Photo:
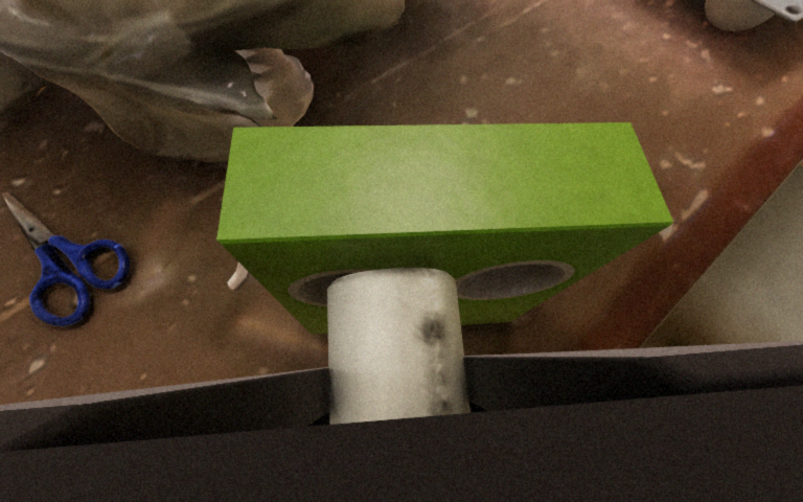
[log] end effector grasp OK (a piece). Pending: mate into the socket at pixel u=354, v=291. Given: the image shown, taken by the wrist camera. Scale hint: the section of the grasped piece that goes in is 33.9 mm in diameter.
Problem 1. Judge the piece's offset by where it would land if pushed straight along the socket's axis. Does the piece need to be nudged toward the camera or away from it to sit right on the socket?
Away from it

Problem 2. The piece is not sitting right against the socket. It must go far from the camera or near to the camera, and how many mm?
Far from the camera, by 18 mm.

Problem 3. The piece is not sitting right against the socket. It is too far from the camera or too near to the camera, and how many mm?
Too near to the camera, by 18 mm.

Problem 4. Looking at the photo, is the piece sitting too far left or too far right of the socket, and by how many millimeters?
Too far right, 11 mm

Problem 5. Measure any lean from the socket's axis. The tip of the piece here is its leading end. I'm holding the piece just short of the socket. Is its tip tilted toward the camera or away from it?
Toward the camera.

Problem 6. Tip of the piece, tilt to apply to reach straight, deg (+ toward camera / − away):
-8°
